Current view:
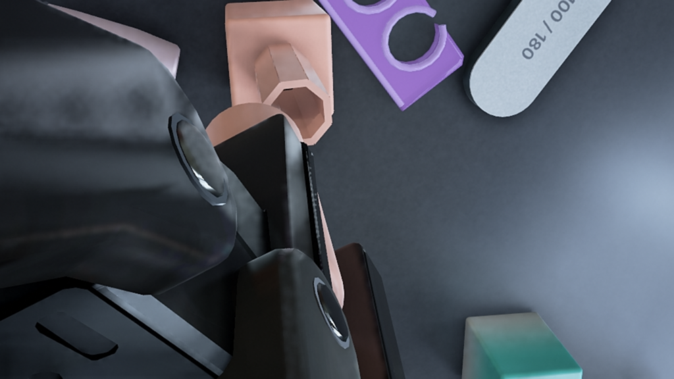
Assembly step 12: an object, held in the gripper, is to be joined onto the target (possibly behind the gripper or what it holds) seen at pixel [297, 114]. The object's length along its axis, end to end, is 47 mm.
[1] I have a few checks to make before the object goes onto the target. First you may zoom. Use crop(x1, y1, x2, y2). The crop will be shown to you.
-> crop(80, 10, 320, 250)
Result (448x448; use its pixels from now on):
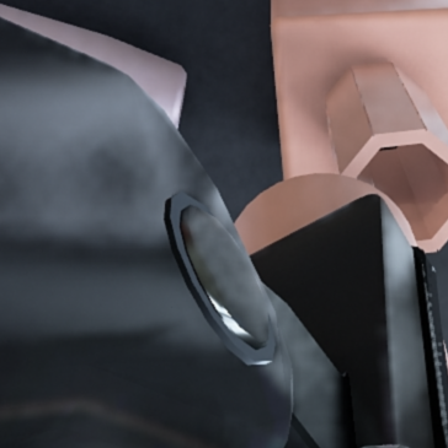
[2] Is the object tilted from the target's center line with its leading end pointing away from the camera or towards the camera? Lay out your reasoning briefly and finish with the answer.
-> Leading end at [322, 264]
10 mm back along its center line: [328, 308]
If it were straight, that would be at [325, 297]
The difference has a component of 11.3 px away from the camera
At about 10.89 px/mm, that's 11.3 / 10.89 = 1.0 mm
Its rear end leans asin(1.0 / 10) = 6° that way, so its leading end points towards the camera
=> Towards
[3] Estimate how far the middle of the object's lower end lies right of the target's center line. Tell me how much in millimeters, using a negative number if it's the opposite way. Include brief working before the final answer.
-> Leading end at [322, 264], target at [406, 194]
Gap along the axis ≈ 11.3 mm
Pushed straight on, it lands at [318, 231]
Its miss has a component of 94.3 px left
Scale that way ≈ 9.9 px/mm
Offset = 94.3 / 9.9 = 9.5 mm
=> -9.5
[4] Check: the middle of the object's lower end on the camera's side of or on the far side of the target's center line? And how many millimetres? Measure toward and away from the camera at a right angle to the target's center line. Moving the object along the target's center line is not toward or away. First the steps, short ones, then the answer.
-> Leading end at [322, 264], target at [406, 194]
Gap along the axis ≈ 11.3 mm
Pushed straight on, it lands at [318, 231]
Its miss has a component of 16.4 px away from the camera
Scale that way ≈ 9.56 px/mm
Offset = 16.4 / 9.56 = 1.7 mm
=> Far side, 1.7 mm
